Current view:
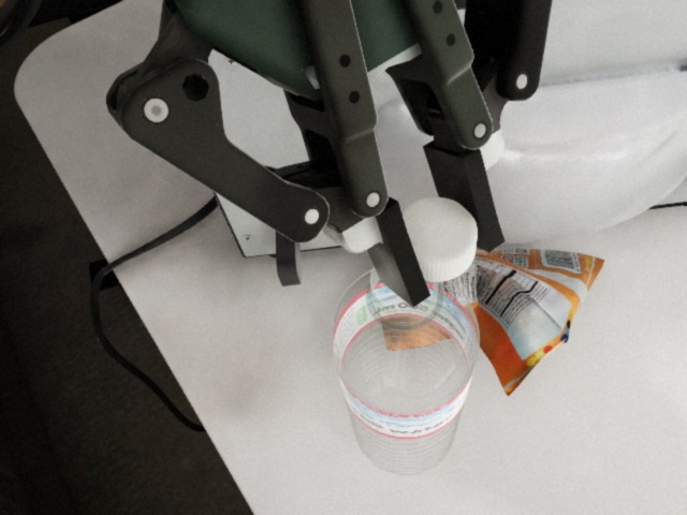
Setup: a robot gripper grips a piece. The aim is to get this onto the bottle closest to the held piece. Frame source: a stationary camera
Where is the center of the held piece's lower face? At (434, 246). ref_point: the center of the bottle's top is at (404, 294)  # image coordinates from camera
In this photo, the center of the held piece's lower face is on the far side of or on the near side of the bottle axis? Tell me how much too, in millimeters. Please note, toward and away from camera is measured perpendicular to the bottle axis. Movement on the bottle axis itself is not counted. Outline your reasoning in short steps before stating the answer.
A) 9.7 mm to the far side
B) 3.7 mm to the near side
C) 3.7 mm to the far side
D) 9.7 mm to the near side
Bottom at (434, 246), bottle at (404, 294)
Gap along the axis ≈ 17.9 mm
Pushed straight on, it lands at (432, 272)
Its miss has a component of 23.3 px to the far side
Scale that way ≈ 2.4 px/mm
Offset = 23.3 / 2.4 = 9.7 mm
=> A
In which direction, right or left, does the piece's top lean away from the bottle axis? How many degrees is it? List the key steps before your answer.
Bottom at (434, 246)
10 mm back along its center line: (435, 230)
If it were straight, that would be at (436, 230)
The difference has a component of 0.4 px left
At about 3.09 px/mm, that's 0.4 / 3.09 = 0.1 mm
Its top leans asin(0.1 / 10) = 1° that way, so its bottom points right
=> 1 deg left
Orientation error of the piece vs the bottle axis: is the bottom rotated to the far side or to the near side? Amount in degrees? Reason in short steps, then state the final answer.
If it were straight, the piece would be seen about 32° from end-on
It's seen about 32° from end-on
Its top leans 32 - 32 = 0°
=> 0 deg
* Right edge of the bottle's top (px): (443, 296)
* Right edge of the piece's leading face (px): (475, 248)
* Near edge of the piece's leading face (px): (433, 281)
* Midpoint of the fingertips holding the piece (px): (440, 263)
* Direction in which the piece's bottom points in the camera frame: [0.10, 0.51, 0.85]
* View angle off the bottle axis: 27 deg
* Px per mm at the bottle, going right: 2.8
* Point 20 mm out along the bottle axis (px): (404, 266)
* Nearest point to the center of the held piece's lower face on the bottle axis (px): (404, 269)
